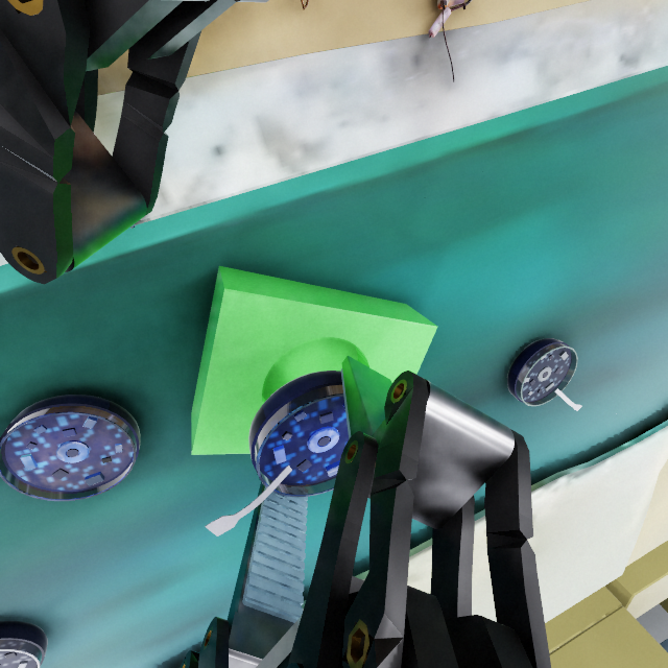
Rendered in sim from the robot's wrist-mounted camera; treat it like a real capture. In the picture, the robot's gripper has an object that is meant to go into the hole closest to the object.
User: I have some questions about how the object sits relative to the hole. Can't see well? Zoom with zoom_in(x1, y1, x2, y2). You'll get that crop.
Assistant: zoom_in(160, 250, 410, 500)
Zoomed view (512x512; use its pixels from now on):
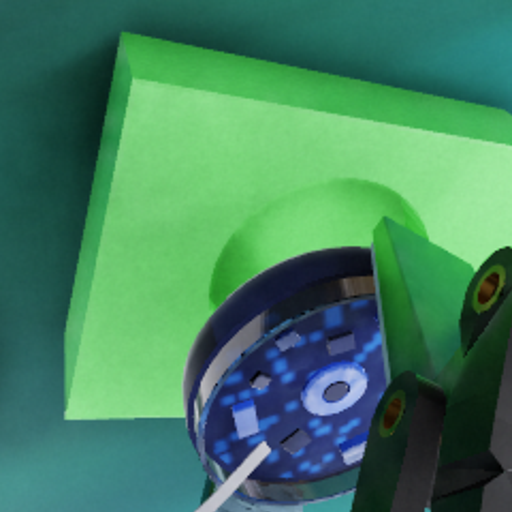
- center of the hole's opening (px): (325, 281)
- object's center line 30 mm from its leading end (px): (359, 443)
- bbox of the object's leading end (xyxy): [190, 242, 426, 431]
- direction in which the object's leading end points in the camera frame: [-0.35, -0.51, 0.79]
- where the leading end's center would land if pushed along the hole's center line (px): (280, 268)
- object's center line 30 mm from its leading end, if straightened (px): (357, 436)
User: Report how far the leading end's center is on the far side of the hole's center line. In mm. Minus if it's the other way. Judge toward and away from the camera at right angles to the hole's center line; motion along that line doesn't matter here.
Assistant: -12
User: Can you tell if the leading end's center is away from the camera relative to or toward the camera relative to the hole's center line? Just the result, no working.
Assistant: toward
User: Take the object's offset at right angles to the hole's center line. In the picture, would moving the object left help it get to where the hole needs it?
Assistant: No
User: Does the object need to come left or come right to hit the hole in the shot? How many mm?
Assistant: Right, 10 mm
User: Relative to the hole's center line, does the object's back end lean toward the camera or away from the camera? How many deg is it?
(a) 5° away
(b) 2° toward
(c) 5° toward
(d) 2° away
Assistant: a
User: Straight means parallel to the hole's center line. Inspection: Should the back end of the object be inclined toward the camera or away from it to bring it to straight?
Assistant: The back end should be inclined 5° toward the camera.
